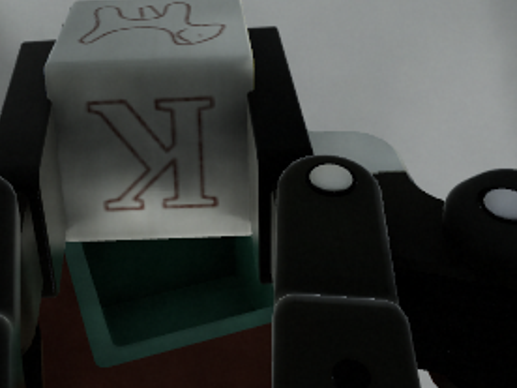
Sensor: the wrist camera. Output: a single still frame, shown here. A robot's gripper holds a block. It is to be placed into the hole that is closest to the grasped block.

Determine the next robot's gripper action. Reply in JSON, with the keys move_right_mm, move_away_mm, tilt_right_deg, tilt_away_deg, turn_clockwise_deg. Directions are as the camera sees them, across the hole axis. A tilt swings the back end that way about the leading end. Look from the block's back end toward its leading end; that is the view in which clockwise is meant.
{"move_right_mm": 2.5, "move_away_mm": -2.5, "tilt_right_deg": 0, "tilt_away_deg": -1, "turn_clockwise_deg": -18}
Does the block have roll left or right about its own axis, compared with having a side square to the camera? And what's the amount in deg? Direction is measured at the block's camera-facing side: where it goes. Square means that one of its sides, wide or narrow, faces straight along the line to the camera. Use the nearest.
Left, 4°
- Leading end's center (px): [162, 188]
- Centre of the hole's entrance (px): [181, 263]
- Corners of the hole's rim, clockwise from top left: [77, 233], [232, 198], [300, 298], [113, 348]
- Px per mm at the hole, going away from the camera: 3.7
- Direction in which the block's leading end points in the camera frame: [0.04, 0.95, 0.32]
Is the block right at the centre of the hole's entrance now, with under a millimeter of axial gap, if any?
No
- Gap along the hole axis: 14 mm
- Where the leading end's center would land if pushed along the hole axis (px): [166, 255]
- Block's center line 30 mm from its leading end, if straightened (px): [152, 26]
